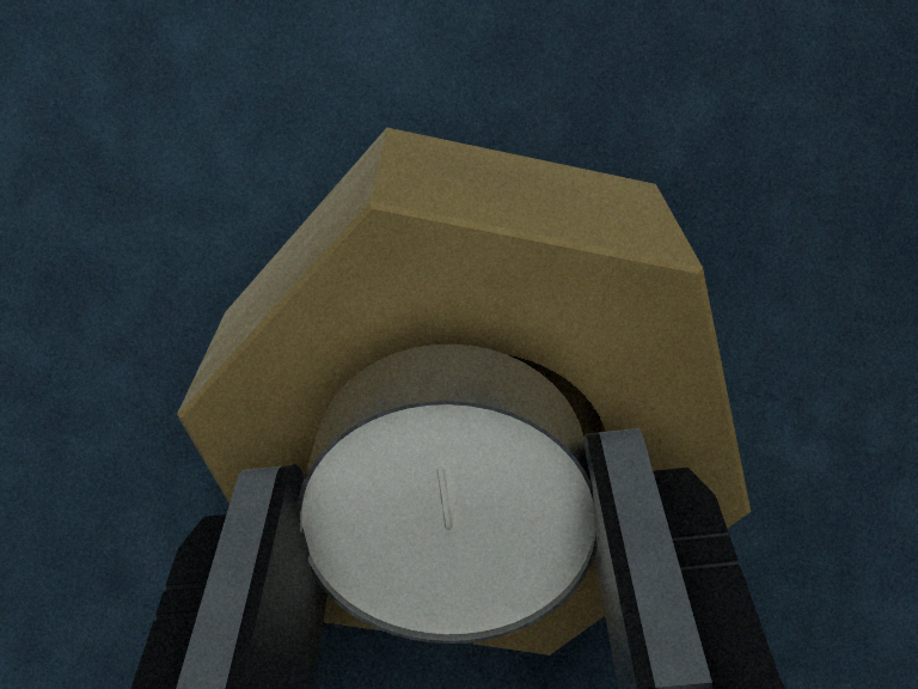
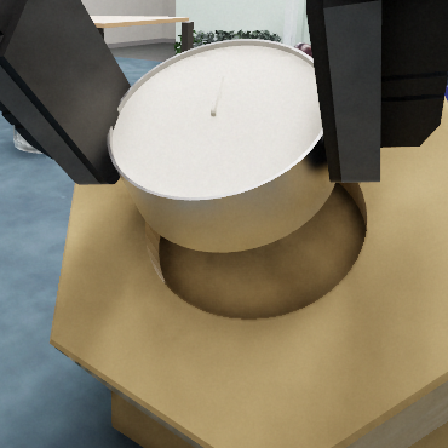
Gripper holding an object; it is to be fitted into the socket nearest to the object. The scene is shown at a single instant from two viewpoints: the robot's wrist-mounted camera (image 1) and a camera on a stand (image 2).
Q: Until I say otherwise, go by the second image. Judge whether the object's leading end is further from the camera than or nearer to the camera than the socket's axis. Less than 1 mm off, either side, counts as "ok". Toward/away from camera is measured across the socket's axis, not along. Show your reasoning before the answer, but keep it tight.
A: The second image: leading end at (229, 166), socket at (247, 214)
The first image: leading end at (450, 462), socket at (474, 467)
Let g be the gap along the axis, d the offset away from the second image's camera, and s the offset to the right in the second image
s ≈ -0.2 mm
In the second image it looks 9.4 mm out along the axis: 0.55 g + 0.84 d = 9.4
In the first image it looks -0.7 mm out along the axis: 0.62 g - 0.69 d - 0.36 s = -0.7
Solving: g = 6.5 mm, d = 6.9 mm
Final answer: Further

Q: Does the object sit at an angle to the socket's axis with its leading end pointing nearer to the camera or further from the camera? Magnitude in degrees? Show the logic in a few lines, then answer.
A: Leading end at (229, 166)
10 mm back along its center line: (218, 130)
If it were straight, that would be at (217, 132)
The difference has a component of 2.7 px further from the camera
At about 4.2 px/mm, that's 2.7 / 4.2 = 0.6 mm
Its rear end leans asin(0.6 / 10) = 3° that way, so its leading end points nearer to the camera
Final answer: 3 degrees nearer
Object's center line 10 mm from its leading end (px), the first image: (448, 507)
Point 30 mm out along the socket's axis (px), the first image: (479, 624)
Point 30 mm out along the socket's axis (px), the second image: (210, 107)
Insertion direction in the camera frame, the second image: [0.37, 0.61, 0.71]
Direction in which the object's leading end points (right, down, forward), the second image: [0.36, 0.66, 0.67]
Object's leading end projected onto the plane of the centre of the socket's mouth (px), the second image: (236, 185)
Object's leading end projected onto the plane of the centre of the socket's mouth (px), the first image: (450, 435)
